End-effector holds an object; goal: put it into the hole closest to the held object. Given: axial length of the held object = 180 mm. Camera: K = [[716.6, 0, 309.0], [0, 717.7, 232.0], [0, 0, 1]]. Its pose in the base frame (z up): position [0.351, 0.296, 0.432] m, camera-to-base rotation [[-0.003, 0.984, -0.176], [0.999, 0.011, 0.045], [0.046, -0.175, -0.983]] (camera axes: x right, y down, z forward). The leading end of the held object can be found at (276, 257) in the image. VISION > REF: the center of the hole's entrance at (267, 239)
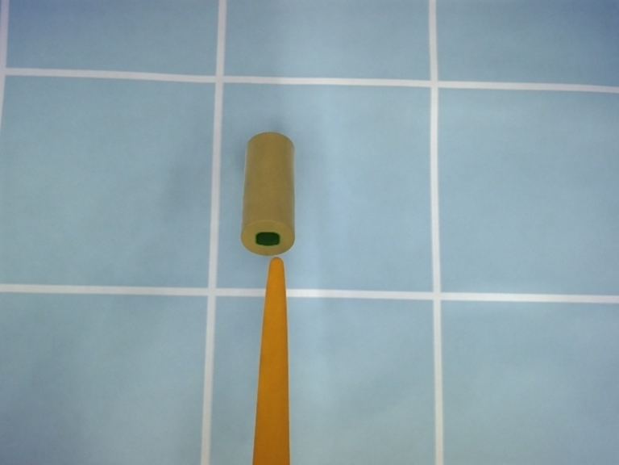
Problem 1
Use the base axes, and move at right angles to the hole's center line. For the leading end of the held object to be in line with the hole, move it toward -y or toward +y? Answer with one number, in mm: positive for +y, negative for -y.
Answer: -2.7
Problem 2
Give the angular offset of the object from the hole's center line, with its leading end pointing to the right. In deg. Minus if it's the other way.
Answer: +0.5
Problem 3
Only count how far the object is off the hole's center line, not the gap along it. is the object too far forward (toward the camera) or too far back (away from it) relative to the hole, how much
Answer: too far back, 2.1 mm
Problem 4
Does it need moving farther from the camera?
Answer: No.
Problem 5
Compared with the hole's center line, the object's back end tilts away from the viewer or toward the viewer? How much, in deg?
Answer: Away, 0.8°
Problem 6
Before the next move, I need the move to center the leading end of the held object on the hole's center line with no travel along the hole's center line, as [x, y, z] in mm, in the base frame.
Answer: [-1.1, -2.7, 1.8]
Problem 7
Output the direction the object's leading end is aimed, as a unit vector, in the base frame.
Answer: [-0.87, 0.01, -0.49]
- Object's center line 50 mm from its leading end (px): (272, 418)
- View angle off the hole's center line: 50.5°
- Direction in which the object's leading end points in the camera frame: [-0.01, -0.77, 0.63]
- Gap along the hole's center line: 5.3 mm
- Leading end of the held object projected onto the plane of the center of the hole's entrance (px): (276, 243)
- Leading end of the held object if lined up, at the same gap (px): (267, 253)
